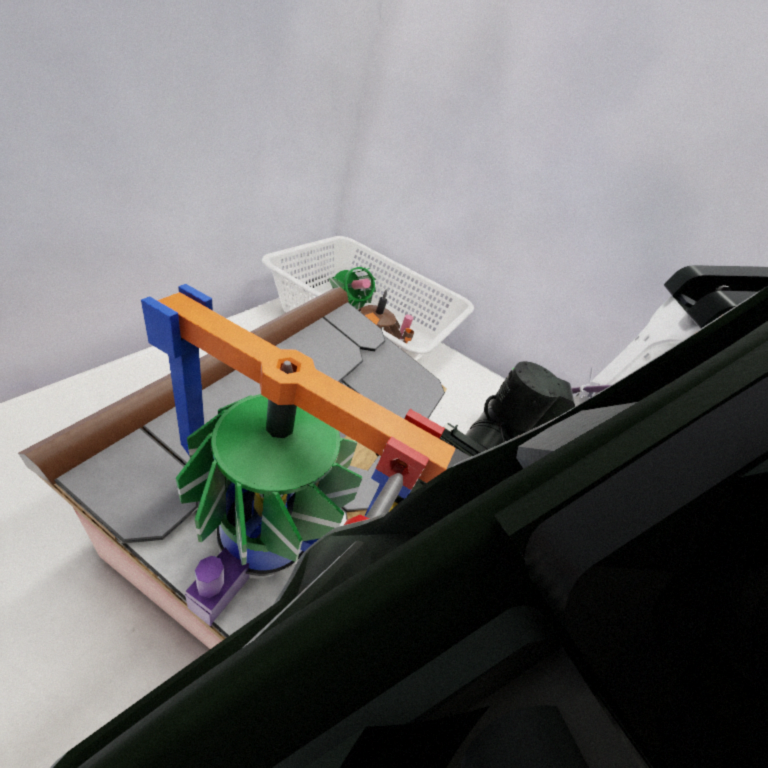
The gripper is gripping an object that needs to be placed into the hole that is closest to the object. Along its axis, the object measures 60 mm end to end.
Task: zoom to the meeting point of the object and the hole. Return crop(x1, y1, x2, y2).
crop(330, 420, 450, 540)
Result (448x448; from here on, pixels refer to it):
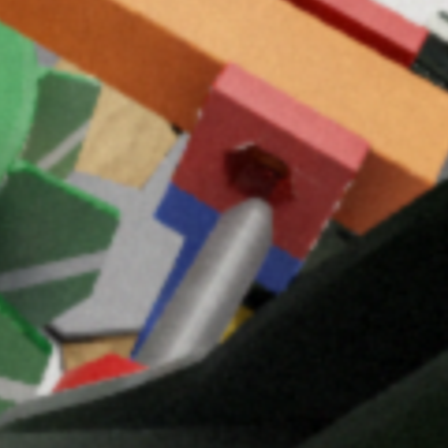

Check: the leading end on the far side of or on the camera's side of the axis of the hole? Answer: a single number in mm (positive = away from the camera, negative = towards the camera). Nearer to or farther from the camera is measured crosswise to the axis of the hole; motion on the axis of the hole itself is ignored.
-3

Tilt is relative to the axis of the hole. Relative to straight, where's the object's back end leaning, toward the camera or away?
It's leaning toward the camera.

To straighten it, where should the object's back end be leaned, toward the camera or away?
It should be leaned away from the camera.
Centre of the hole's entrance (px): (258, 176)
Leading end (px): (258, 210)
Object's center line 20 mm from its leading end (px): (188, 332)
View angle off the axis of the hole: 51°
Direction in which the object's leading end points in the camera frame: [0.36, -0.36, 0.86]
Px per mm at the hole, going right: 9.1
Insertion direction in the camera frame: [0.43, -0.50, 0.75]
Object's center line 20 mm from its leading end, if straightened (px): (174, 355)
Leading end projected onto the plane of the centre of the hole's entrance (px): (281, 170)
